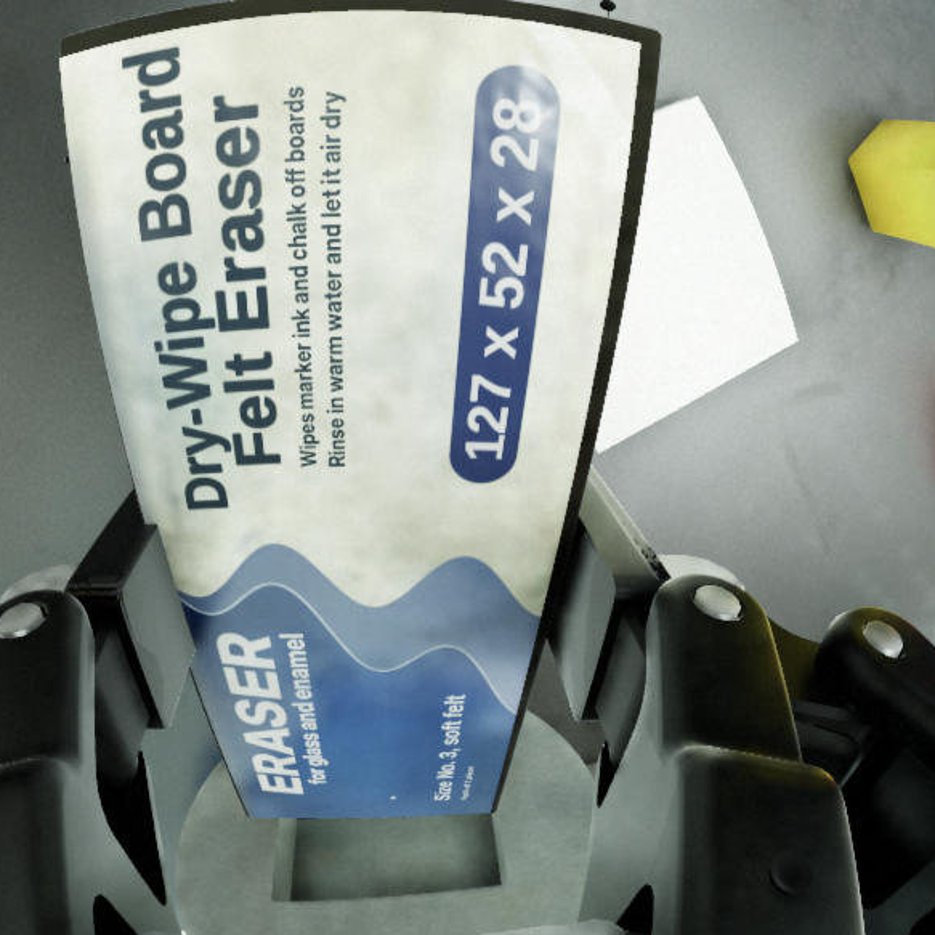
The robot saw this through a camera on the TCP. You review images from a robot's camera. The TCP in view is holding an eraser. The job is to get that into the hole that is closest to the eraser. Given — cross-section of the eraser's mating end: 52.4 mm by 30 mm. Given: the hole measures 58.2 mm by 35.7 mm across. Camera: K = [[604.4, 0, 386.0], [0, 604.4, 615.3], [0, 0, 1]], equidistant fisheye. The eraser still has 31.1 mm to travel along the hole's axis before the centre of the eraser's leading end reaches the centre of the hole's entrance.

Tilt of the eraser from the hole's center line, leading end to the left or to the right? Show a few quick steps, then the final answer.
Leading end at (371, 758)
50 mm back along its center line: (367, 587)
If it were straight, that would be at (330, 568)
The difference has a component of 31.9 px to the right
At about 6.3 px/mm, that's 31.9 / 6.3 = 5.1 mm
Its rear end leans asin(5.1 / 50) = 6° that way, so its leading end points to the left
So: Left
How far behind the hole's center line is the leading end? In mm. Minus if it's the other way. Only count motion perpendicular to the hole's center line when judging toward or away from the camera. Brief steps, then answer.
Leading end at (371, 758), hole at (386, 834)
Gap along the axis ≈ 31.1 mm
Pushed straight in, it lands at (387, 831)
Its miss has a component of 3.3 px away from the viewer
Scale that way ≈ 3.27 px/mm
Offset = 3.3 / 3.27 = 1.0 mm
So: 1.0
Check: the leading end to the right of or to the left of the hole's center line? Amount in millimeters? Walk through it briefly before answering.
Leading end at (371, 758), hole at (386, 834)
Gap along the axis ≈ 31.1 mm
Pushed straight in, it lands at (387, 831)
Its miss has a component of 1.9 px to the right
Scale that way ≈ 3.91 px/mm
Offset = 1.9 / 3.91 = 0.5 mm
So: 0.5 mm right
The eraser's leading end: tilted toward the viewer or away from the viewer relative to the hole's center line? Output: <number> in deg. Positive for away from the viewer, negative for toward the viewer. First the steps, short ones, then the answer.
Leading end at (371, 758)
50 mm back along its center line: (367, 587)
If it were straight, that would be at (330, 568)
The difference has a component of 23.1 px toward the viewer
At about 3.54 px/mm, that's 23.1 / 3.54 = 6.5 mm
Its rear end leans asin(6.5 / 50) = 7° that way, so its leading end points away from the viewer
So: 7
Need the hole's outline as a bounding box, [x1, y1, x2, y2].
[270, 768, 510, 902]
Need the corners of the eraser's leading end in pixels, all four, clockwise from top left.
(259, 704), (481, 701), (498, 815), (245, 819)
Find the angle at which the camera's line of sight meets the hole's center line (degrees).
31
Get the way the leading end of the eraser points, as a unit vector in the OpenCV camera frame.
[-0.01, 0.71, 0.71]
